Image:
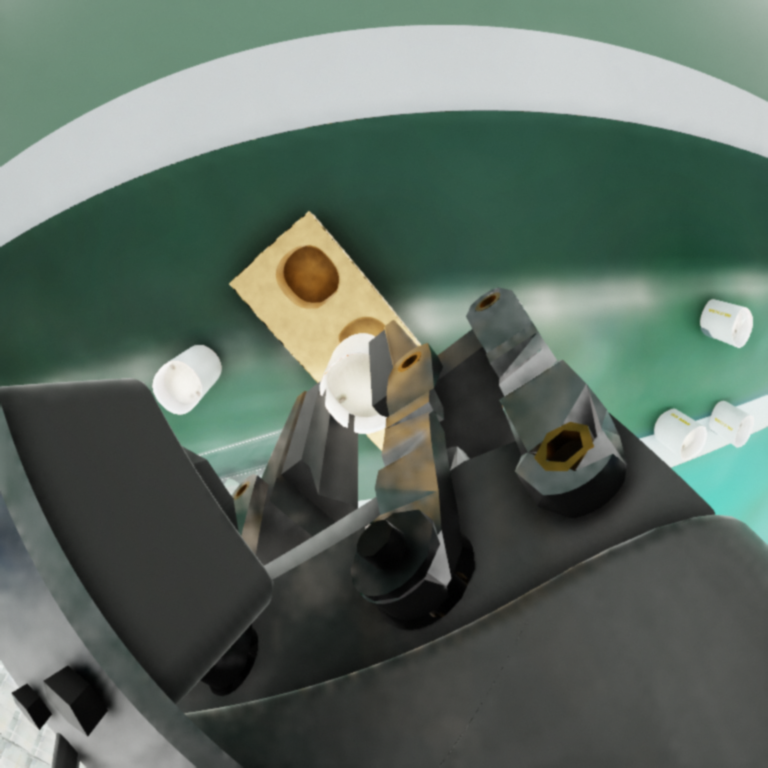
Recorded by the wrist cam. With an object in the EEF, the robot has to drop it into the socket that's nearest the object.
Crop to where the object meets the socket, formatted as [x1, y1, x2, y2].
[310, 280, 440, 410]
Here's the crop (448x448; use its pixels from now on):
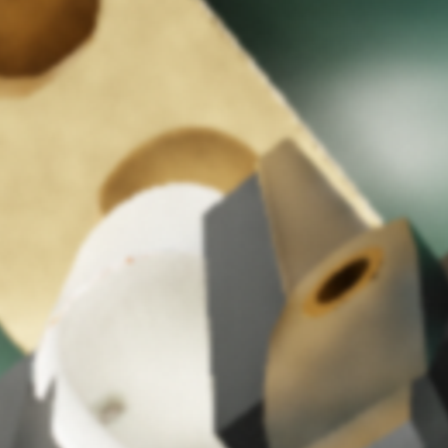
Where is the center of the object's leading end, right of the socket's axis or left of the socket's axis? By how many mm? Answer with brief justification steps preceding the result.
Leading end at (190, 299), socket at (199, 233)
Gap along the axis ≈ 30.5 mm
Pushed straight in, it lands at (184, 237)
Its miss has a component of 15.1 px left
Scale that way ≈ 6.83 px/mm
Offset = 15.1 / 6.83 = 2.2 mm
Final answer: left, 2.2 mm
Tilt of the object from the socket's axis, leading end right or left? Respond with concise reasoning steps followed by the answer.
Leading end at (190, 299)
30 mm back along its center line: (185, 379)
If it were straight, that would be at (198, 386)
The difference has a component of 12.7 px left
At about 9.63 px/mm, that's 12.7 / 9.63 = 1.3 mm
Its back end leans asin(1.3 / 30) = 2° that way, so its leading end points right
Final answer: right
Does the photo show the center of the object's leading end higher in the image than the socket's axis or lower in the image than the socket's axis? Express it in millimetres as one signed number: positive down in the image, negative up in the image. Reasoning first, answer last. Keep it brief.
Leading end at (190, 299), socket at (199, 233)
Gap along the axis ≈ 30.5 mm
Pushed straight in, it lands at (184, 237)
Its miss has a component of 3.3 px down in the image
Scale that way ≈ 6.6 px/mm
Offset = 3.3 / 6.6 = 0.5 mm
Final answer: 0.5
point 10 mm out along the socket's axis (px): (202, 252)
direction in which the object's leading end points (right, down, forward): [-0.03, -0.32, 0.95]
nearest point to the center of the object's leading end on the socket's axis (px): (208, 295)
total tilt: 3 deg
